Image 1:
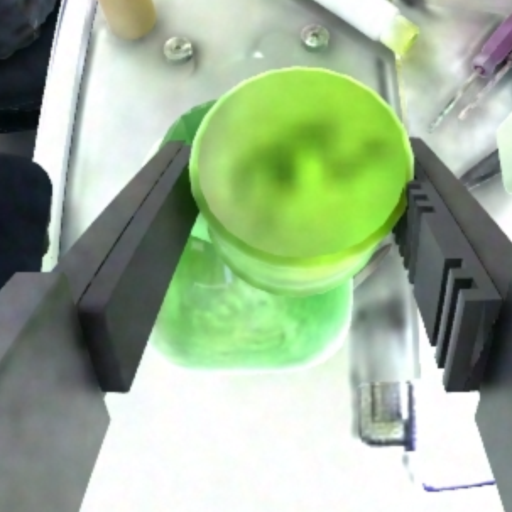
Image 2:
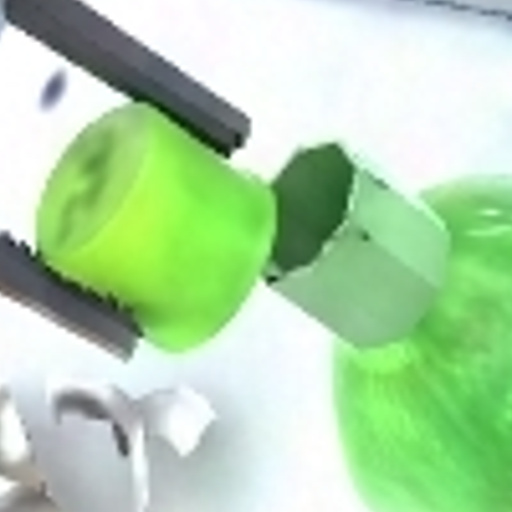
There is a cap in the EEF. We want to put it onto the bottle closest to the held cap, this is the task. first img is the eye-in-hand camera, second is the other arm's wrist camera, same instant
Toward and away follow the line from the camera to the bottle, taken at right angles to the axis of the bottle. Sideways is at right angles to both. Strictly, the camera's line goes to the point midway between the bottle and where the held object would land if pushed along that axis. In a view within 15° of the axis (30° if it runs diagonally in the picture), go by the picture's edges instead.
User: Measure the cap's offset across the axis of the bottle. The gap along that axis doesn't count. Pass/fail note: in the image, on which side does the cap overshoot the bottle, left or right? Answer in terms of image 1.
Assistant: Right

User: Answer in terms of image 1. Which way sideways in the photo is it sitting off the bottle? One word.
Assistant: right

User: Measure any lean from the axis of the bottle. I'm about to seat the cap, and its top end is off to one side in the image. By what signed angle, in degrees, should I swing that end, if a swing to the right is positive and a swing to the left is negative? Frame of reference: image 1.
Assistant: 4°

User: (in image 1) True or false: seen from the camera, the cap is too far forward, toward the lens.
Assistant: True

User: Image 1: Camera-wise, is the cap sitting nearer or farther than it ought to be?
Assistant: nearer
